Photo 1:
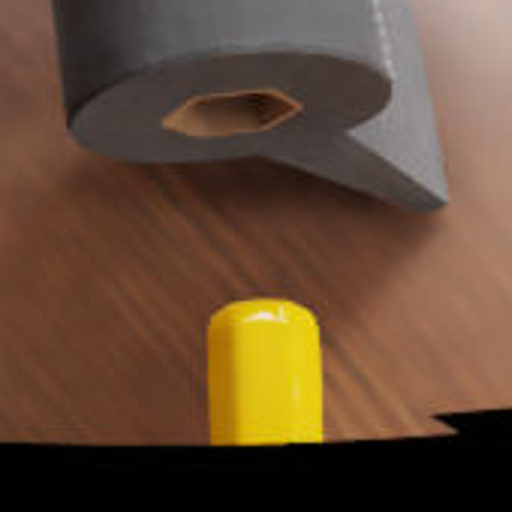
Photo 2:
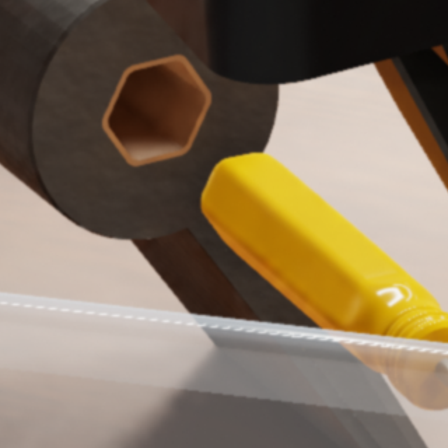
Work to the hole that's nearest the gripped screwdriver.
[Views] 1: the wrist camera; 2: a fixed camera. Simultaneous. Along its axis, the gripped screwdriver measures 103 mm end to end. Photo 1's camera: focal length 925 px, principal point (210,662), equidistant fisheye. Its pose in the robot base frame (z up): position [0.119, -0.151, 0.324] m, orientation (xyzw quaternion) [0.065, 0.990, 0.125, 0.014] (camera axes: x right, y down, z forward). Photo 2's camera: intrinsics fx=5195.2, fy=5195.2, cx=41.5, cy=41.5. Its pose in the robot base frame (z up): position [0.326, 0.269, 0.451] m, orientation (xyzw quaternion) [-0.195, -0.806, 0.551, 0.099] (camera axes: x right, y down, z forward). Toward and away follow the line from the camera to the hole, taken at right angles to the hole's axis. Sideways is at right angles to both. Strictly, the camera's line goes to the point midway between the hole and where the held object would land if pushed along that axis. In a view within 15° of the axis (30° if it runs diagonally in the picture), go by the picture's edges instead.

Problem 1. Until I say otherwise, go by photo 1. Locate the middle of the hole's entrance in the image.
(231,114)

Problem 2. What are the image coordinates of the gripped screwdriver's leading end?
(262,302)

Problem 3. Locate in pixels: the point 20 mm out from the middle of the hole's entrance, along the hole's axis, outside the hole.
(262,327)

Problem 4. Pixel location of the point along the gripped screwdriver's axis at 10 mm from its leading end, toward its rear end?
(265,411)

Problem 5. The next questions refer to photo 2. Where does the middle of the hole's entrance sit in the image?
(157,110)

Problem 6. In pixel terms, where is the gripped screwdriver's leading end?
(238,190)

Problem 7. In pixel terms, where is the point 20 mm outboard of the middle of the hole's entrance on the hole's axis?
(245,176)

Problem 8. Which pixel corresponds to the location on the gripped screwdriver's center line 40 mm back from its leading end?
(392,323)

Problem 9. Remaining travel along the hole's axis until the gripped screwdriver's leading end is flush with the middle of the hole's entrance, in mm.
17 mm

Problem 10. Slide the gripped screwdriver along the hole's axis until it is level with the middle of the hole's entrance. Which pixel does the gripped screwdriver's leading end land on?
(161,132)

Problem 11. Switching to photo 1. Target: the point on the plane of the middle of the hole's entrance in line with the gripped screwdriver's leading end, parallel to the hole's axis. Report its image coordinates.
(235,122)

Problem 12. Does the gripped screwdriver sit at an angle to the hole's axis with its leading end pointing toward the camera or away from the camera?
away

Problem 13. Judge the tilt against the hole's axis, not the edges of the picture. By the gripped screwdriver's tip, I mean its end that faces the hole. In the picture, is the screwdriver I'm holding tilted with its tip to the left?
No

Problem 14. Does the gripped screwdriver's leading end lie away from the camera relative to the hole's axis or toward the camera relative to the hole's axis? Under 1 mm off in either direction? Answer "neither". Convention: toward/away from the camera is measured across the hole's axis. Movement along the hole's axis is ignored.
away

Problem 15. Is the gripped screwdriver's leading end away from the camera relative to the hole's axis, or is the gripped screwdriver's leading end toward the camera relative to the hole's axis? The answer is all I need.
away

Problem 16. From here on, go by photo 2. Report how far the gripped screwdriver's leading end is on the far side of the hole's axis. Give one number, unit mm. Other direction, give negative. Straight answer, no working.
+2

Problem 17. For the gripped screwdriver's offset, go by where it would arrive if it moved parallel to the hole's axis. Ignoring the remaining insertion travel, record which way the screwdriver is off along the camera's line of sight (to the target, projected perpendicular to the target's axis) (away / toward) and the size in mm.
Away, 2 mm
